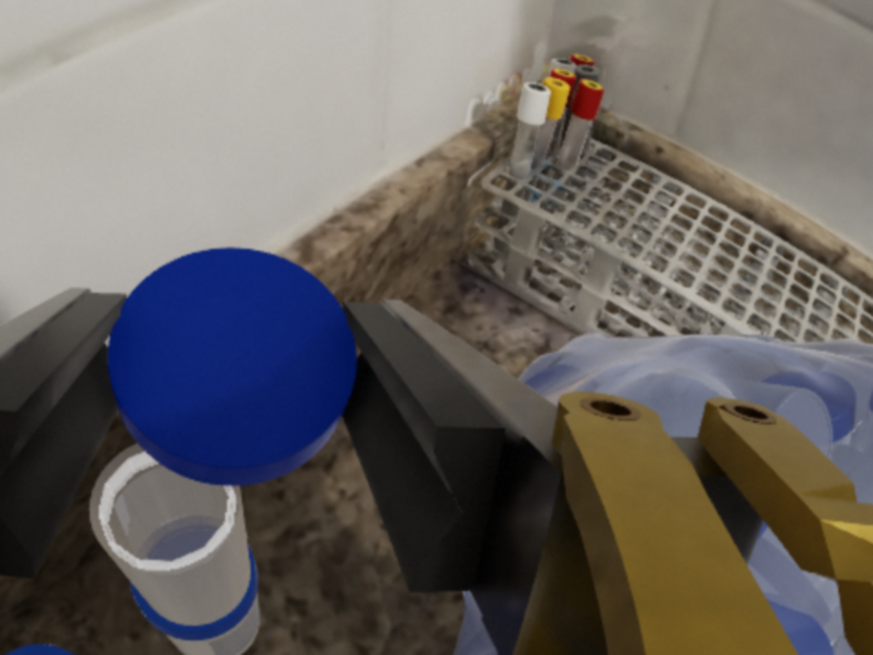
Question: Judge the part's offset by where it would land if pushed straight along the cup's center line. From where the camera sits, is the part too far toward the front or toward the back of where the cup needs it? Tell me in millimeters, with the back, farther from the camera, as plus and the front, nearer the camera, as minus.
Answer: -16 mm
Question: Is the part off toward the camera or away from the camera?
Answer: toward the camera
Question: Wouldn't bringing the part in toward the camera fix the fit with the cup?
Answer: No
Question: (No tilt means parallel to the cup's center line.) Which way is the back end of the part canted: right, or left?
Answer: It's canted right.
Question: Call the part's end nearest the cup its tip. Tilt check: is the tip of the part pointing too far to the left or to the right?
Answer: left
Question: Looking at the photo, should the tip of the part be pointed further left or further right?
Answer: It should be pointed further right.
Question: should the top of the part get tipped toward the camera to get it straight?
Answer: no
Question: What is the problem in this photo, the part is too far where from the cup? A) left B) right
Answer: B
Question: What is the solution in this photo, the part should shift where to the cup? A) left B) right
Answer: A
